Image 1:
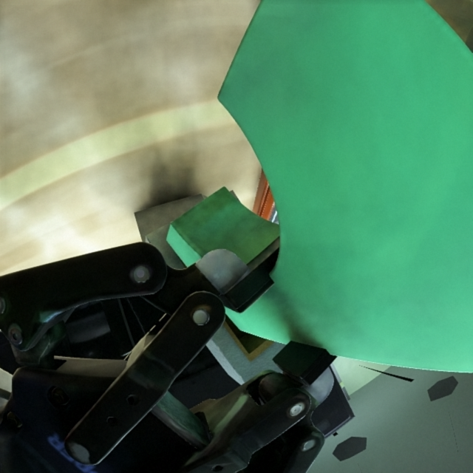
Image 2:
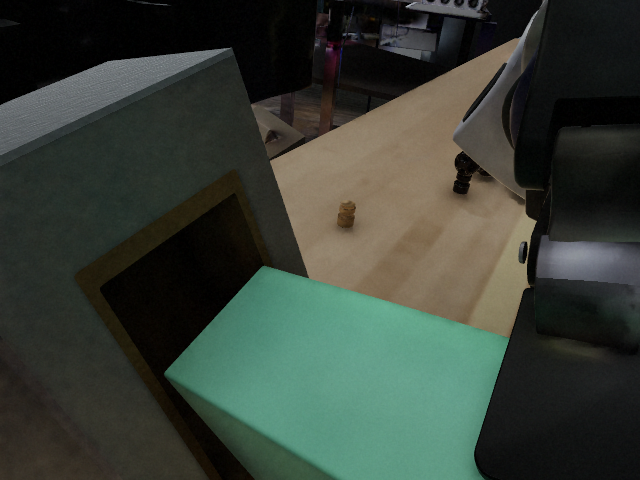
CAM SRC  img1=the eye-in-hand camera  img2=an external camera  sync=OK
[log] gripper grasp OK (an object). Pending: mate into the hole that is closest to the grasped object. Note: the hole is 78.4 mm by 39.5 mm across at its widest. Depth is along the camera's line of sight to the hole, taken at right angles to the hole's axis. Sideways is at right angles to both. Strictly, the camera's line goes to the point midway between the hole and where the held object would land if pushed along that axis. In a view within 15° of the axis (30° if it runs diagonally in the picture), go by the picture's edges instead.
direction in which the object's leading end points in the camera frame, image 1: [-0.34, 0.24, 0.91]
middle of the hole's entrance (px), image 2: (233, 353)
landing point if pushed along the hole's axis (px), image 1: (221, 269)
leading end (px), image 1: (223, 269)
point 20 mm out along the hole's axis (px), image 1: (252, 290)
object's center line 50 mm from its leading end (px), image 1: (256, 256)
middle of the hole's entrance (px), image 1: (240, 291)
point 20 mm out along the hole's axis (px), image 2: (287, 380)
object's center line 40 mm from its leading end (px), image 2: (392, 462)
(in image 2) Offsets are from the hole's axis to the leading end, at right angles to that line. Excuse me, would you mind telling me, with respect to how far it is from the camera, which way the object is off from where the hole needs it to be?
Too far from the camera
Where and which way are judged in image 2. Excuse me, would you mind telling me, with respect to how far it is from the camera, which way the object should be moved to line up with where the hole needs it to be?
Nearer the camera
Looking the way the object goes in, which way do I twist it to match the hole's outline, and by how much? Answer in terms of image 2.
Clockwise, 6.5°
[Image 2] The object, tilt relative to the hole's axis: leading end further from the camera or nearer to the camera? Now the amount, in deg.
nearer, 0.7°
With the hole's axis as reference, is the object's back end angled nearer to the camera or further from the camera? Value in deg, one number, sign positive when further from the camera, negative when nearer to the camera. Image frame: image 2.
+0.7
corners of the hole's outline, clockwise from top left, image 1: (183, 257), (231, 228), (289, 319), (248, 354)
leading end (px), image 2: (271, 398)
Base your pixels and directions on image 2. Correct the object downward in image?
No
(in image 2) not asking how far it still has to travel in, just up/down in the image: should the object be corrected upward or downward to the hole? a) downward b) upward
b
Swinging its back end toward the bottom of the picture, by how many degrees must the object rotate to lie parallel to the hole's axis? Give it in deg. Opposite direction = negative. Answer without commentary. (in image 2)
+0.7
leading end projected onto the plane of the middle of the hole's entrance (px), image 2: (261, 392)
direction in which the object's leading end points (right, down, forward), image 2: [-0.77, -0.18, 0.61]
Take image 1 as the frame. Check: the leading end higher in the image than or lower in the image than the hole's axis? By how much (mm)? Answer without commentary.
higher, 16.9 mm
